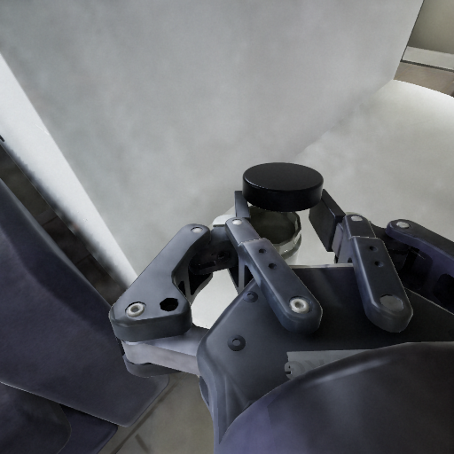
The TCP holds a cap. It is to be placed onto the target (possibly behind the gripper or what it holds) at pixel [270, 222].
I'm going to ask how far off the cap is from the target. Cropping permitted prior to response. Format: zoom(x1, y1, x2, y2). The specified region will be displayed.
zoom(180, 130, 340, 290)
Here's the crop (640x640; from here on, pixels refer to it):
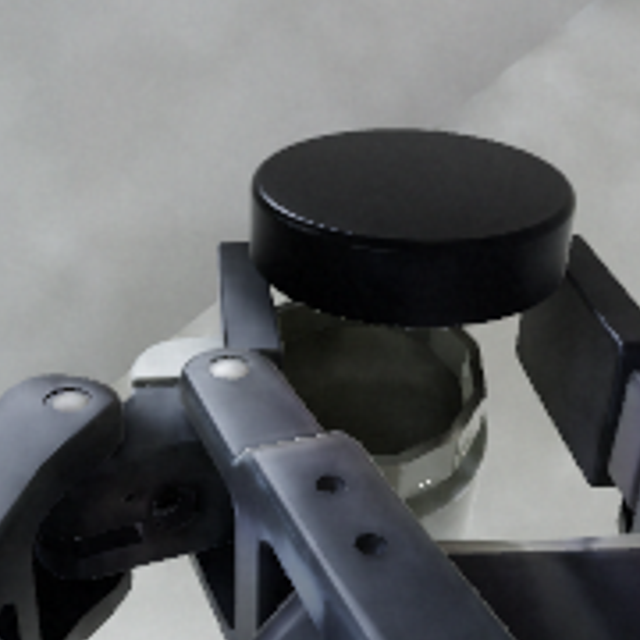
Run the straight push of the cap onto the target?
No. Tilt the cap's back end 18° toward the camera, pivoting on its bottom. Shift the cap 5 mm left and 4 mm toward the camera. Then guide it straight on.
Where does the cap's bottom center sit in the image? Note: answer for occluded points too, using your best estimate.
(403, 255)
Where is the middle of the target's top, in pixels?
(361, 369)
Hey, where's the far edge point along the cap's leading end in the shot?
(408, 197)
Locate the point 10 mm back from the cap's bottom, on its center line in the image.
(409, 191)
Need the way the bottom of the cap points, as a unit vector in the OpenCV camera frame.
[0.02, 0.85, 0.53]
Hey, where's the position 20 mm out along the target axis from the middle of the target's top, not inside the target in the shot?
(369, 278)
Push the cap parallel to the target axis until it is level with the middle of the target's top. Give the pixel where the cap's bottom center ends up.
(393, 352)
